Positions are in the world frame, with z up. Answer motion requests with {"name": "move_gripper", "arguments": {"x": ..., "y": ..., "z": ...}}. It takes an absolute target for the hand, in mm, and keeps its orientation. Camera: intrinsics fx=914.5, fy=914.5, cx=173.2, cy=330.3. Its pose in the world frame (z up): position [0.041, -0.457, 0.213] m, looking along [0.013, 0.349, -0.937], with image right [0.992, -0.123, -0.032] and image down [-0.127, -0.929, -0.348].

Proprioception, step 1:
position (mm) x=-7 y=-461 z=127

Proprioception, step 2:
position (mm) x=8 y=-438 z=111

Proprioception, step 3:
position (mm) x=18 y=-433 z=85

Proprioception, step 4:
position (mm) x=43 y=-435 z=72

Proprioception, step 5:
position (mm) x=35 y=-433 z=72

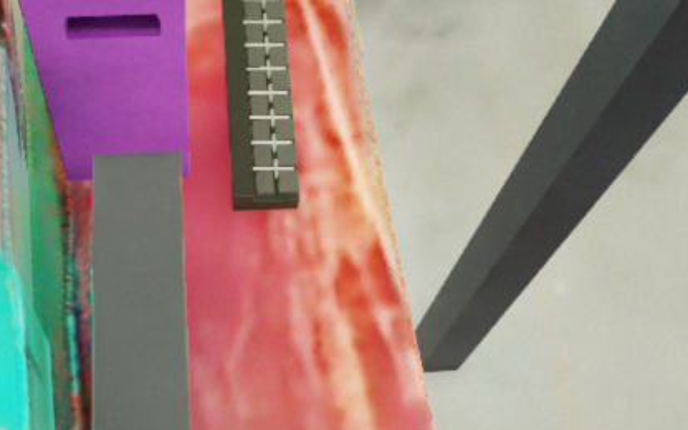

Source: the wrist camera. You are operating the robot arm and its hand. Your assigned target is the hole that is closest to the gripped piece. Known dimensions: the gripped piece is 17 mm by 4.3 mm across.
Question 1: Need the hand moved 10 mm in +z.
{"name": "move_gripper", "arguments": {"x": 35, "y": -433, "z": 82}}
